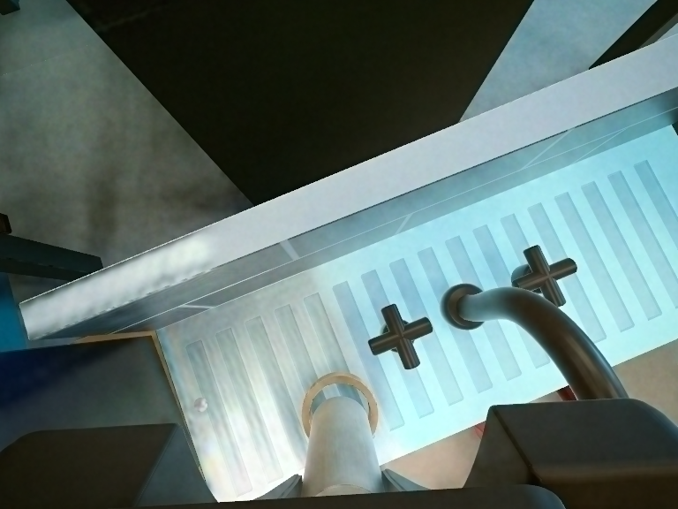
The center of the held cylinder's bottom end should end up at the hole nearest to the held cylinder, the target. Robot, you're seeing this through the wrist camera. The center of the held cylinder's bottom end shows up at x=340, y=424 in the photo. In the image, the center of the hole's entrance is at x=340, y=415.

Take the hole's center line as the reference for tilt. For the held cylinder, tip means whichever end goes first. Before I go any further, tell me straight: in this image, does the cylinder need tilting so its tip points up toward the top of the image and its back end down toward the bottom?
No
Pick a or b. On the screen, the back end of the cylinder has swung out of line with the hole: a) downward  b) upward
a
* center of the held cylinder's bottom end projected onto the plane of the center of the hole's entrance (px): x=340, y=422
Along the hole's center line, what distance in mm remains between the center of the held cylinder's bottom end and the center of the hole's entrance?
Can't tell exactly from nearly end-on: about 0 to 20 mm. A side view would settle it.
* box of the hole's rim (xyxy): [309, 383, 370, 447]
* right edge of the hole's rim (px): x=371, y=415
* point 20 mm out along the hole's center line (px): x=340, y=425
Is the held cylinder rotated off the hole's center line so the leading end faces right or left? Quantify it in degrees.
left, 1°
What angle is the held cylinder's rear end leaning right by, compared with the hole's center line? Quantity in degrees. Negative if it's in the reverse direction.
1
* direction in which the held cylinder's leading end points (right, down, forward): [-0.01, 0.05, 1.00]
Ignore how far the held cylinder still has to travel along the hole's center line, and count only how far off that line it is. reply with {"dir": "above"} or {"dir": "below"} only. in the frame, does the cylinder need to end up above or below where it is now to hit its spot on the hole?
{"dir": "above"}
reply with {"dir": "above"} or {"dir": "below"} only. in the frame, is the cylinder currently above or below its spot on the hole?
{"dir": "below"}
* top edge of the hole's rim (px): x=339, y=382
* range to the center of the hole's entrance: 23.1 cm
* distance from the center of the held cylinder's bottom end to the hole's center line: 3.6 mm
